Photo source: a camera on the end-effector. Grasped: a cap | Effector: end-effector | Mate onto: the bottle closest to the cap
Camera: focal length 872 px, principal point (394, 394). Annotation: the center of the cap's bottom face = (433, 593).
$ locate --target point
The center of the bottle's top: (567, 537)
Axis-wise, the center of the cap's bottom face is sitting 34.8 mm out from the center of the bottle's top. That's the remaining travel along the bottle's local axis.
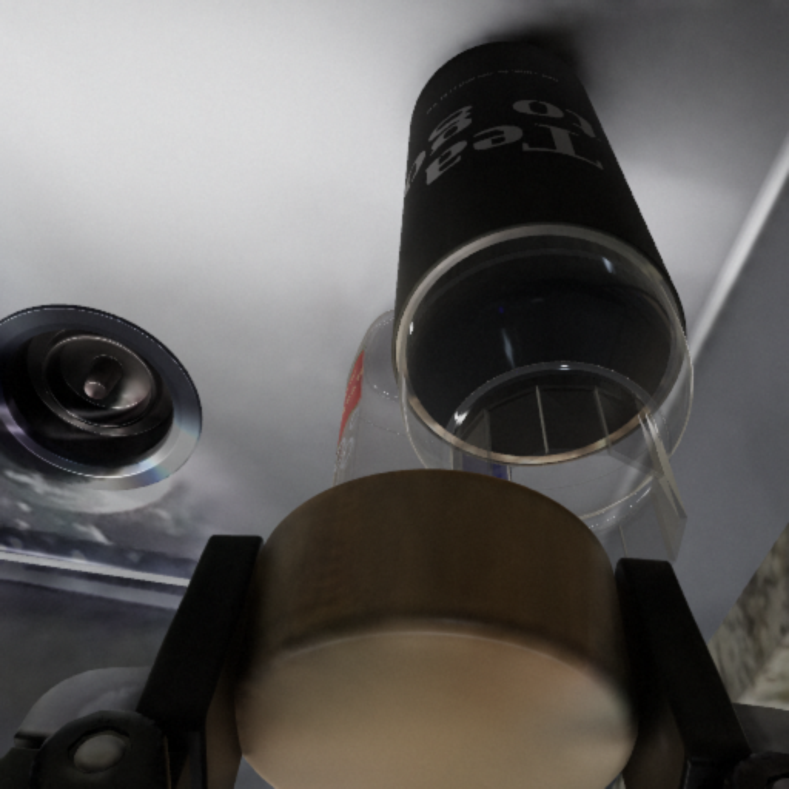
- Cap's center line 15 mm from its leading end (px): (431, 688)
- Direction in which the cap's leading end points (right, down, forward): [0.05, -0.63, 0.77]
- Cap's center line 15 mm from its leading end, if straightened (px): (432, 683)
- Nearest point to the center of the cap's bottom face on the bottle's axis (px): (593, 697)
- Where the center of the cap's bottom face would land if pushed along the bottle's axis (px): (434, 439)
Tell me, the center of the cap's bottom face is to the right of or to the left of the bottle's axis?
Left
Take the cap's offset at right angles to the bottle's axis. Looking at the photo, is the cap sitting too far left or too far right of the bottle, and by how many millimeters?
Too far left, 22.1 mm
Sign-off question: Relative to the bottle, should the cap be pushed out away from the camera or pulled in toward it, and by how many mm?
Out away from the camera, 25.8 mm
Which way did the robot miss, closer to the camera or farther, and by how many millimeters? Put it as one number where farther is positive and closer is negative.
-25.8 mm
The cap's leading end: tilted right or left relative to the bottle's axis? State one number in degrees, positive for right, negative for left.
1.1
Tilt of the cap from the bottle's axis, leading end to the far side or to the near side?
Near side
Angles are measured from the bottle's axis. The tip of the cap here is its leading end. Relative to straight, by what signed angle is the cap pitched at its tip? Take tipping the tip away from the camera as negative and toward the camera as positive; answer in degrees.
+3.6°
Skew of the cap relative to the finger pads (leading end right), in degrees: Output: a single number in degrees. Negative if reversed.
0.3
